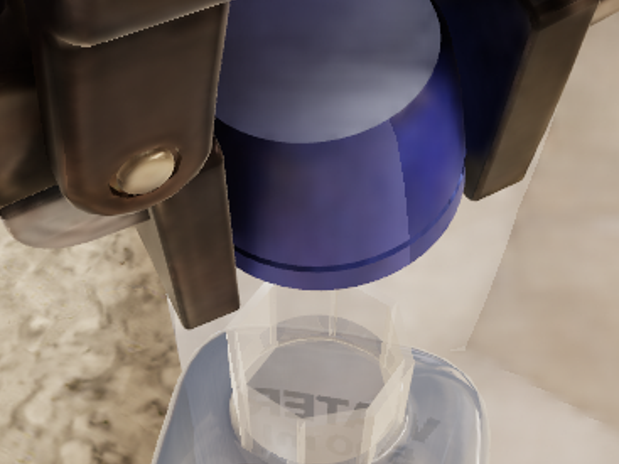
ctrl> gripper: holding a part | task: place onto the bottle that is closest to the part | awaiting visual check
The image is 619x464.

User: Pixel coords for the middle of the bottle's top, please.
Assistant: [318, 344]
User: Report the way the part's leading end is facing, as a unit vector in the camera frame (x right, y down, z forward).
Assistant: [0.10, 0.46, 0.88]
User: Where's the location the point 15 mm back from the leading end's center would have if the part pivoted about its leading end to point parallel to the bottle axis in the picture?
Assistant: [329, 80]
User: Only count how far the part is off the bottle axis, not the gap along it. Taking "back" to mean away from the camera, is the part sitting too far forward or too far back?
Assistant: too far back
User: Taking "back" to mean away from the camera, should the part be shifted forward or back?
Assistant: forward
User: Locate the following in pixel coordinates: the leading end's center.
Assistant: [325, 177]
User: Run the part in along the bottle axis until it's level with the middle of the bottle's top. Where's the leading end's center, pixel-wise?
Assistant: [320, 316]
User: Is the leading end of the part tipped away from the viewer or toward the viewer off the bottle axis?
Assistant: Away
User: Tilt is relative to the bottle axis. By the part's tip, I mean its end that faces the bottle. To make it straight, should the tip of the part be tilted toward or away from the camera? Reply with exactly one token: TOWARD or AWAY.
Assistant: TOWARD
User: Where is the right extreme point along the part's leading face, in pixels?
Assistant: [464, 174]
